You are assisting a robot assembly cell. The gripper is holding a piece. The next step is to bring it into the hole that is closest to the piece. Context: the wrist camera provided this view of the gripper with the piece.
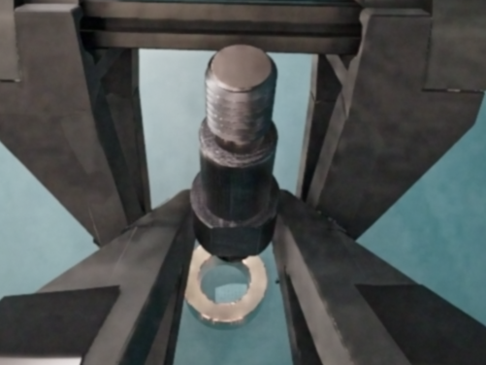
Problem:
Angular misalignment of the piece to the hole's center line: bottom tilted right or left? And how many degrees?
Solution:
Left, 0.9 degrees

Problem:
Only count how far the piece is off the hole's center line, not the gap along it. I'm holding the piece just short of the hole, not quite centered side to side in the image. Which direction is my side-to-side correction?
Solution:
Leftward.

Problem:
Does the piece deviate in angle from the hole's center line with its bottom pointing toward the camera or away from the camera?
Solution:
Toward

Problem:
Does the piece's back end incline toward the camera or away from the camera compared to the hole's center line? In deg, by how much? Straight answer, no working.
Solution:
Away, 2.3 degrees

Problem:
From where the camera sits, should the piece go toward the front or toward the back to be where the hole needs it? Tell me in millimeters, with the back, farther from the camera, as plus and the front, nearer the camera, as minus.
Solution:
-2 mm
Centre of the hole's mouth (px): (224, 278)
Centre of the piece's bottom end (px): (232, 243)
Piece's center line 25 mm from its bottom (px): (234, 195)
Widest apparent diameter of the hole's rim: 53 px
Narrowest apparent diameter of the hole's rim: 51 px
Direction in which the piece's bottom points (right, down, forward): [0.02, 0.57, 0.82]
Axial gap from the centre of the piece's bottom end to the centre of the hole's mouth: 20 mm
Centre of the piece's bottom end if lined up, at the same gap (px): (223, 251)
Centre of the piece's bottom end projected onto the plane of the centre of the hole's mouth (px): (231, 270)
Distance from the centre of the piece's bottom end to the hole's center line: 3 mm
